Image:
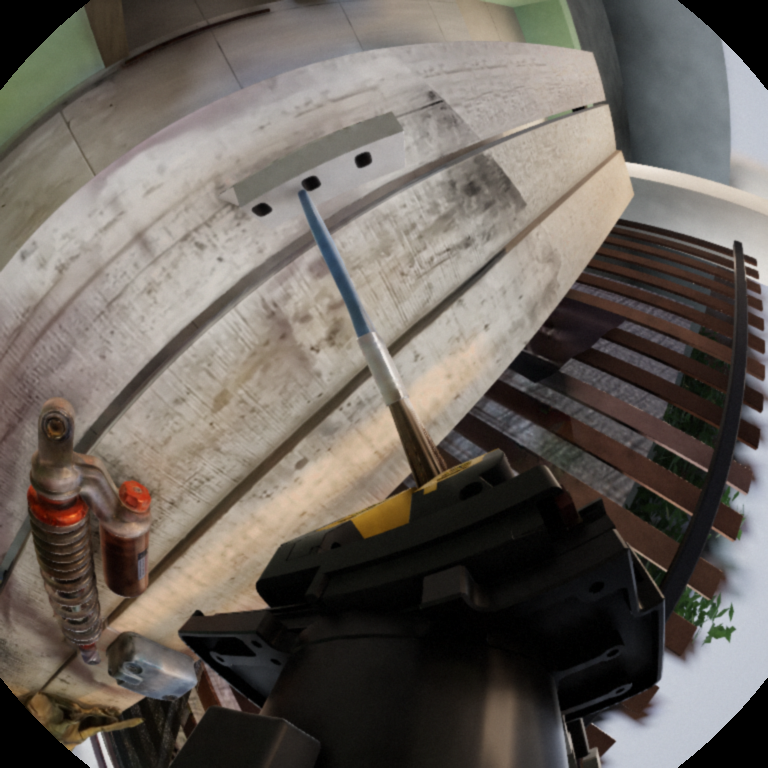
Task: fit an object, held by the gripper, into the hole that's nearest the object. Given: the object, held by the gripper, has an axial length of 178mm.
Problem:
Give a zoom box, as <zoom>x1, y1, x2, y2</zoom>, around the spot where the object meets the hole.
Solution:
<zoom>250, 170, 350, 270</zoom>
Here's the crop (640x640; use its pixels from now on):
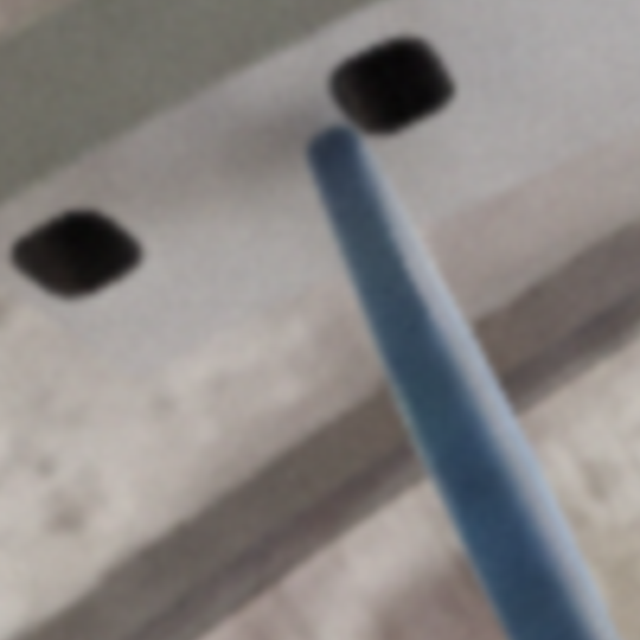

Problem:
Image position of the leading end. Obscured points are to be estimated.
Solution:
[328, 133]

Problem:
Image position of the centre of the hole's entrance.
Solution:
[392, 87]

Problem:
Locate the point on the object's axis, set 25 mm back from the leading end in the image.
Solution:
[413, 316]

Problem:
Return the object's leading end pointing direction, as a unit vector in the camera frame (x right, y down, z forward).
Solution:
[-0.41, -0.90, 0.11]

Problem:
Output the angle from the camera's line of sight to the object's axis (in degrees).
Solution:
47

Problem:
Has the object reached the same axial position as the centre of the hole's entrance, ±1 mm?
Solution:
yes

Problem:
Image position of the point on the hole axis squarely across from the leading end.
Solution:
[396, 94]

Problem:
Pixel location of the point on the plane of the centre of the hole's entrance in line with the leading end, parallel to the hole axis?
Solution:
[324, 125]

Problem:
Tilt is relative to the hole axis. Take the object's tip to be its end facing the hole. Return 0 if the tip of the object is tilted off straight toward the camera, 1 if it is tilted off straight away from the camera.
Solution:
1

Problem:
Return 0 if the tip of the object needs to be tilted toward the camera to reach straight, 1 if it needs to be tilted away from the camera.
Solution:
0

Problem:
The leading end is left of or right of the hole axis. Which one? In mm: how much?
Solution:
7.2 mm left
